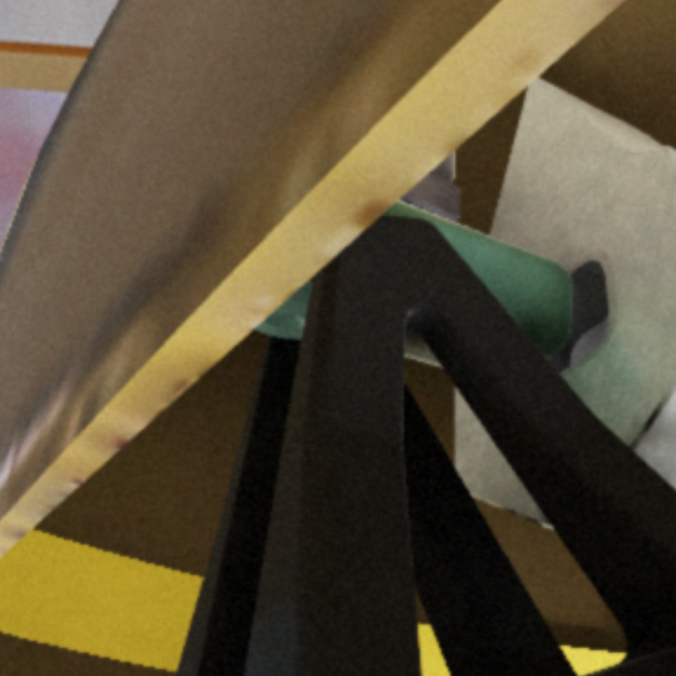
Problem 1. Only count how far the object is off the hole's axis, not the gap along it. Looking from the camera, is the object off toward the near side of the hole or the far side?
Far side
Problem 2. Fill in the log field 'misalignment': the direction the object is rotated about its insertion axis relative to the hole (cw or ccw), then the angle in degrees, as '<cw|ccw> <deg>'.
cw 13
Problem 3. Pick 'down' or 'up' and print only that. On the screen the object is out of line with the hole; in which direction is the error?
down
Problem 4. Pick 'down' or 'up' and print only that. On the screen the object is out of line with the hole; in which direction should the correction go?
up
